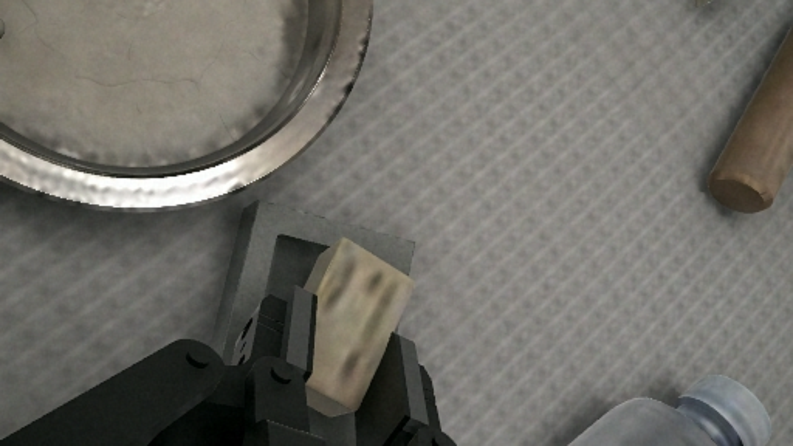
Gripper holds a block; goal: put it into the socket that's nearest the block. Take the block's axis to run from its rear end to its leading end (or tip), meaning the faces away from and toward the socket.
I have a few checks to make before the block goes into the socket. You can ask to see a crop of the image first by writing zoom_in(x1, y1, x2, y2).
zoom_in(130, 136, 440, 446)
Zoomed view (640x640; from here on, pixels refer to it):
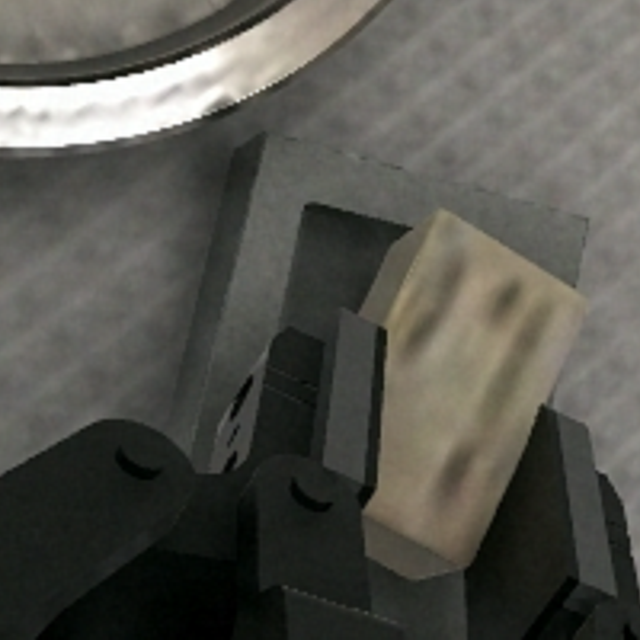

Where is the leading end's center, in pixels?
x=408, y=409

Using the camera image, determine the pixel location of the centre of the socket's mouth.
x=358, y=363

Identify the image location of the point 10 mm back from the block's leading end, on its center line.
x=435, y=395

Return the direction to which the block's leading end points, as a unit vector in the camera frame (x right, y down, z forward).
[-0.45, 0.31, 0.84]

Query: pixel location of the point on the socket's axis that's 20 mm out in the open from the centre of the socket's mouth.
x=398, y=364

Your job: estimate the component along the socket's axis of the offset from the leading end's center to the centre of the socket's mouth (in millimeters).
13

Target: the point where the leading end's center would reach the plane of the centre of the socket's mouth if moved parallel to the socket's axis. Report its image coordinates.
x=383, y=407

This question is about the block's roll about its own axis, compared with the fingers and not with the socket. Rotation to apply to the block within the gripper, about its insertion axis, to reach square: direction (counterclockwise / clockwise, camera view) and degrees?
counterclockwise, 5°

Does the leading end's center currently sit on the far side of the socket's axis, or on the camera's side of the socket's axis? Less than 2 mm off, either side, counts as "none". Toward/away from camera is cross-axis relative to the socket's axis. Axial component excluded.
Far side

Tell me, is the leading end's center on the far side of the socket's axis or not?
Yes

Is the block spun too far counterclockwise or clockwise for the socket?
Clockwise

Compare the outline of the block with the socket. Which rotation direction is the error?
Clockwise

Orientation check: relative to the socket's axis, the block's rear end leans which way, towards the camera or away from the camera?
Away

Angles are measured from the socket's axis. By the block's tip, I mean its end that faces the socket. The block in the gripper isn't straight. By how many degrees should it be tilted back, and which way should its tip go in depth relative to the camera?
4°, tip away from the camera
